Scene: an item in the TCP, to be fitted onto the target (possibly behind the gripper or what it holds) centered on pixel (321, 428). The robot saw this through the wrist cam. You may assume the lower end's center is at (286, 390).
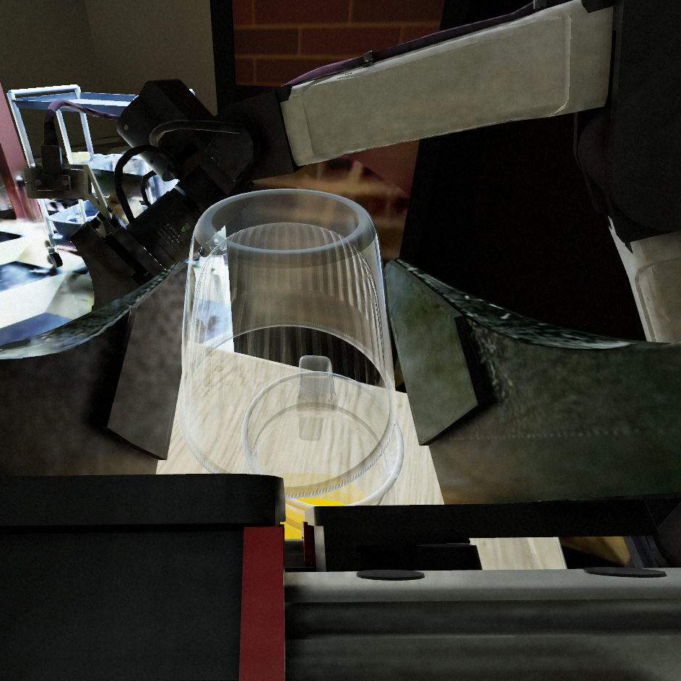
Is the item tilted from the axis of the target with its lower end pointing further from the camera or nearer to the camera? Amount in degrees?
1 deg further

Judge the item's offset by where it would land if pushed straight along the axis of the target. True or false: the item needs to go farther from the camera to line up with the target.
True

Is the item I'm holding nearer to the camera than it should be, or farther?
It's nearer than it should be.

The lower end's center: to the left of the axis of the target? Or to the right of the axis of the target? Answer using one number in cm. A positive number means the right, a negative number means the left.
-1.64

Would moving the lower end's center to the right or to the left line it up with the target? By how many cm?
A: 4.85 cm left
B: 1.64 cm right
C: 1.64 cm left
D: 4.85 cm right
B

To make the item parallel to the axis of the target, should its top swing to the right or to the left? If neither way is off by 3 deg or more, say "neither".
neither

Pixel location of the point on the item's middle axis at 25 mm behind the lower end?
(286, 345)

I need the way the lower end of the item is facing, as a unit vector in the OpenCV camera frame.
[0.02, 0.87, 0.50]

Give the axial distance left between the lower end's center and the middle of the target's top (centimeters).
3.24

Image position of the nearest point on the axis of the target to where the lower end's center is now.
(325, 378)

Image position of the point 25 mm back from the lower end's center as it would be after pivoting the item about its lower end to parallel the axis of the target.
(287, 344)
